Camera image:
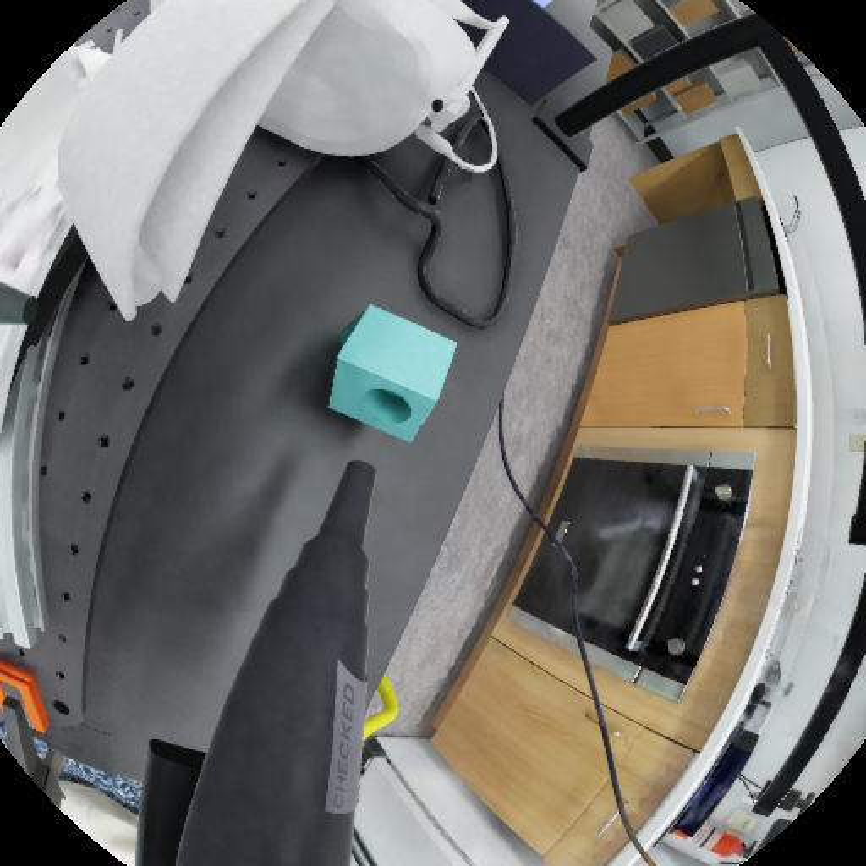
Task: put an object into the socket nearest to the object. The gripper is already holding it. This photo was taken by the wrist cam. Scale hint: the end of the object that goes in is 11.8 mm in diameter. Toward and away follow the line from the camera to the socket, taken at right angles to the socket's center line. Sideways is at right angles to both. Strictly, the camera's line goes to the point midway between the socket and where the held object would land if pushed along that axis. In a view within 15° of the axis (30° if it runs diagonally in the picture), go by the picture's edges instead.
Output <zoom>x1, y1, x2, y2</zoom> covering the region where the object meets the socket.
<zoom>260, 360, 490, 590</zoom>
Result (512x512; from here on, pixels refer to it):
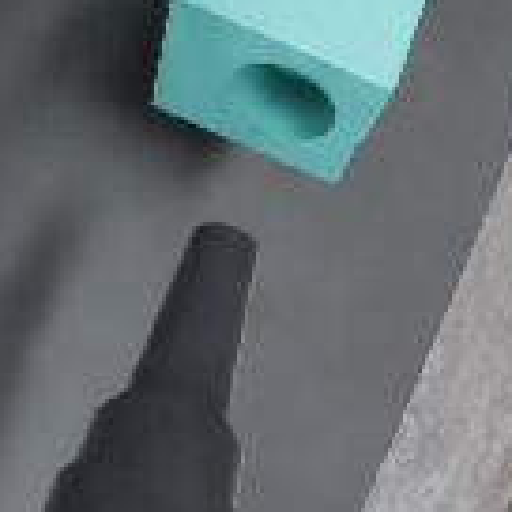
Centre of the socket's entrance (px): [281, 102]
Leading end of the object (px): [225, 243]
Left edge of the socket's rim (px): [228, 79]
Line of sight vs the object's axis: 60°
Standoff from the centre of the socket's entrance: 23.3 mm
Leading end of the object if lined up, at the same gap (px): [227, 230]
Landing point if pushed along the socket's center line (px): [278, 117]
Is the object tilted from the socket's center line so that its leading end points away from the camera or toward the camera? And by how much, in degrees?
Away, 6°
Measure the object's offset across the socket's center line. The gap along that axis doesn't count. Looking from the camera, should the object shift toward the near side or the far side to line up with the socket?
Near side
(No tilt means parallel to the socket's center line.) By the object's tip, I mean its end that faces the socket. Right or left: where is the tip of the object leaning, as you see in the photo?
left
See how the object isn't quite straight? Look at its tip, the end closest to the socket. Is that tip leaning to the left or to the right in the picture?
Left
